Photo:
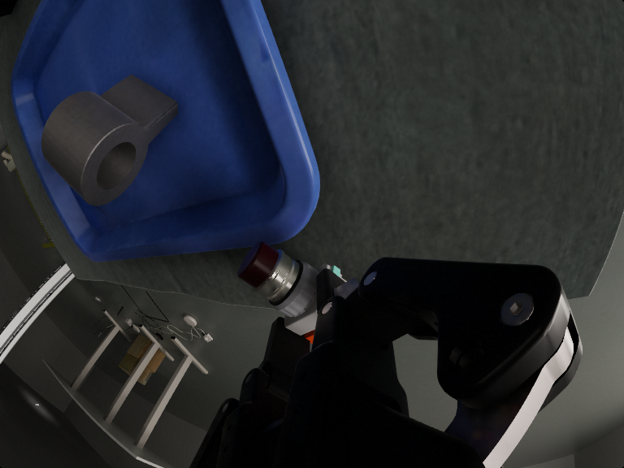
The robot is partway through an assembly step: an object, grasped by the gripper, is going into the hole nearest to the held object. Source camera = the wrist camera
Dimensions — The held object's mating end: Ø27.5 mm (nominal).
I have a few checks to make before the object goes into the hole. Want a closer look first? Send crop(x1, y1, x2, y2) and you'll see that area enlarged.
crop(0, 10, 360, 370)
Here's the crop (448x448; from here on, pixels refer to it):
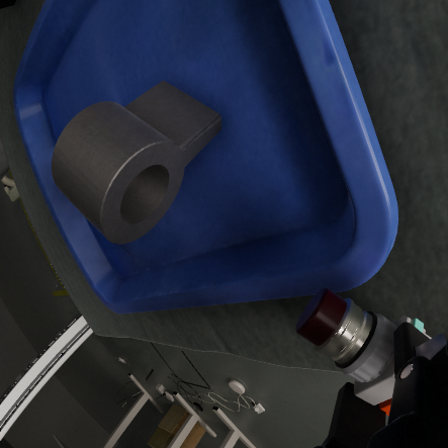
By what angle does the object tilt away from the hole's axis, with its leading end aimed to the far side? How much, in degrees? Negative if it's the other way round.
-11.4
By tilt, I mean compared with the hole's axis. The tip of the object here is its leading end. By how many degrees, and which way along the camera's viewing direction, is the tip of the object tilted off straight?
11.4° toward the camera
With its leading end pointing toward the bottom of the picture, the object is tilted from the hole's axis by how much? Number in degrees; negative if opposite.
-0.3
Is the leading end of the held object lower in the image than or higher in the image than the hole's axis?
higher
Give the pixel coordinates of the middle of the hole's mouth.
(145, 194)
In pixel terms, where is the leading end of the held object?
(309, 308)
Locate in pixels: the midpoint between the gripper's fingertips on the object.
(389, 369)
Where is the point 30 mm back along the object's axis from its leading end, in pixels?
(370, 349)
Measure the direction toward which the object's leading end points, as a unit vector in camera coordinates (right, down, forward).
[-0.75, -0.57, -0.32]
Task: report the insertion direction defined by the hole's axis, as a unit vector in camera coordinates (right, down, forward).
[-0.82, -0.56, -0.13]
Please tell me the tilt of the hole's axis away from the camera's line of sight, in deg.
55.2 degrees
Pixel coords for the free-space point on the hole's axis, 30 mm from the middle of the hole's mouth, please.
(191, 231)
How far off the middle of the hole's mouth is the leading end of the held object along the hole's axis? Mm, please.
87.7 mm
